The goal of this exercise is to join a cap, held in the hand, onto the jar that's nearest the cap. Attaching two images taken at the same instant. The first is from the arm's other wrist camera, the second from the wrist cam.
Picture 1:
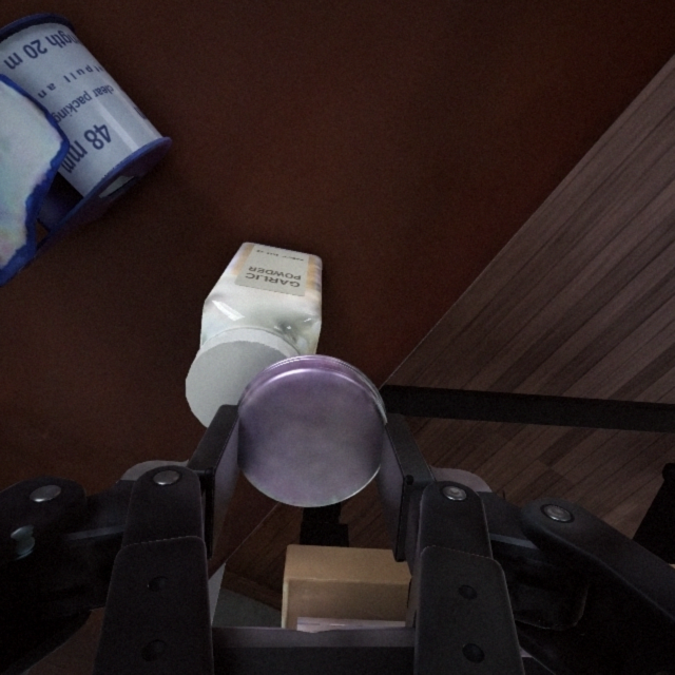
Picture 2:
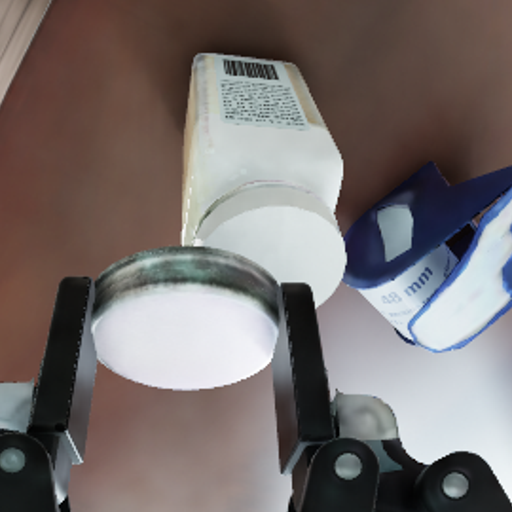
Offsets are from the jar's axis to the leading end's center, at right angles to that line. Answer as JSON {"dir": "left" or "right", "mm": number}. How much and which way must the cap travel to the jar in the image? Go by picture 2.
{"dir": "right", "mm": 21}
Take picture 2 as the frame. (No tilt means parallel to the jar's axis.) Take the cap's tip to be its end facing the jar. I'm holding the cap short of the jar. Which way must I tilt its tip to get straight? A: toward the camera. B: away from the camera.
B
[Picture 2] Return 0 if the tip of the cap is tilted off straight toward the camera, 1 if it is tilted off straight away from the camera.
0
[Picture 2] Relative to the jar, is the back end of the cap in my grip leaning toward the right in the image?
No
